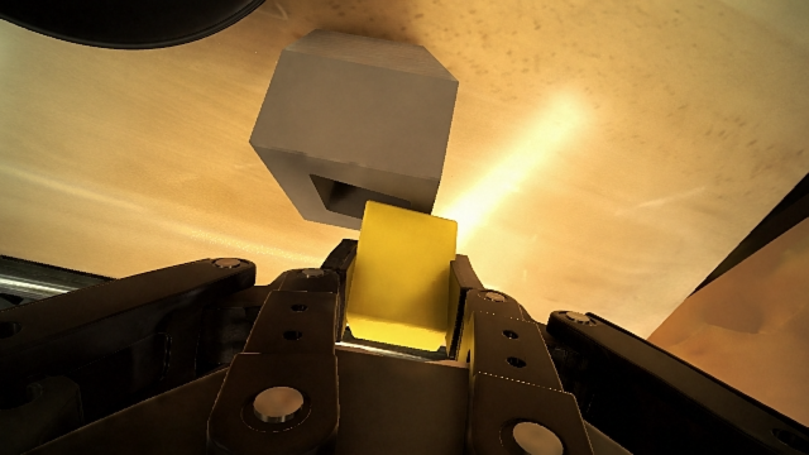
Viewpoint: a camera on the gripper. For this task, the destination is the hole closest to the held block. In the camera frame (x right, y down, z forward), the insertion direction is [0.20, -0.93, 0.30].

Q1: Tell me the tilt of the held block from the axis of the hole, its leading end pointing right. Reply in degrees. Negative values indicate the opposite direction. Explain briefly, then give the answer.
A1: Leading end at x=410, y=230
30 mm back along its center line: x=400, y=307
If it were straight, that would be at x=394, y=309
The difference has a component of 4.2 px right
At about 2.84 px/mm, that's 4.2 / 2.84 = 1.5 mm
Its back end leans asin(1.5 / 30) = 3° that way, so its leading end points left
=> -3

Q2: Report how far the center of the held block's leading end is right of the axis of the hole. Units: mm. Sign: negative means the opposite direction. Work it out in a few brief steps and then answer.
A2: Leading end at x=410, y=230, hole at x=364, y=206
Gap along the axis ≈ 4.6 mm
Pushed straight in, it lands at x=412, y=219
Its miss has a component of 50.1 px right
Scale that way ≈ 2.64 px/mm
Offset = 50.1 / 2.64 = 19.0 mm
=> 19.0

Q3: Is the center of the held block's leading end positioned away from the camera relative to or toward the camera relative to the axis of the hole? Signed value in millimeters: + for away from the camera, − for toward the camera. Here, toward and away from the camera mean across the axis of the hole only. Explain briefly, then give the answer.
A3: Leading end at x=410, y=230, hole at x=364, y=206
Gap along the axis ≈ 4.6 mm
Pushed straight in, it lands at x=412, y=219
Its miss has a component of 2.5 px away from the camera
Scale that way ≈ 0.86 px/mm
Offset = 2.5 / 0.86 = 2.9 mm
=> 2.9

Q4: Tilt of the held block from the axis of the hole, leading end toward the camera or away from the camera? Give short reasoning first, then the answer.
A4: If it were straight, the held block would be seen about 73° from end-on
It's seen about 63° from end-on
Its back end leans 73 - 63 = 10° toward the camera, so its leading end points away from the camera
=> Away
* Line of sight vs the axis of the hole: 71°
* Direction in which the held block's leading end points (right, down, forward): [0.13, -0.88, 0.45]
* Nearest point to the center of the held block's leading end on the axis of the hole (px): x=361, y=217
